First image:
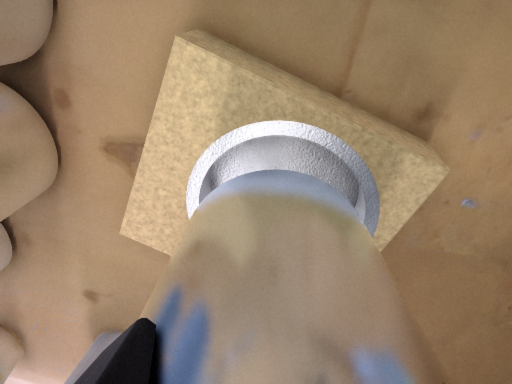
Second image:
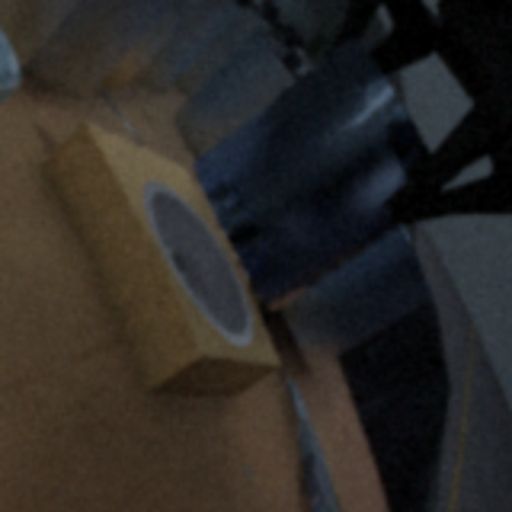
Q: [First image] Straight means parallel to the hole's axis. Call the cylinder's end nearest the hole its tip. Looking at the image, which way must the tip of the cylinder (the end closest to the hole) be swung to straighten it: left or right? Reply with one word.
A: right
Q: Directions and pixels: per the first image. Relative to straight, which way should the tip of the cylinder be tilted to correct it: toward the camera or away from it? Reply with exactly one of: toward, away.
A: toward
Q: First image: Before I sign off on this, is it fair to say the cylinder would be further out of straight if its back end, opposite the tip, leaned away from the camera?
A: No
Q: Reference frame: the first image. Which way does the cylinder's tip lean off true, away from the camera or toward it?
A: Away
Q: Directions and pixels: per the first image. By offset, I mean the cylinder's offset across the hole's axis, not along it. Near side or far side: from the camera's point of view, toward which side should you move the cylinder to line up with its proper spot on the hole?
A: Near side
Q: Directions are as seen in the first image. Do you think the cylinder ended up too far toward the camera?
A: No
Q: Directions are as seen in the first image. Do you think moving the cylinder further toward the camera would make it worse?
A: No
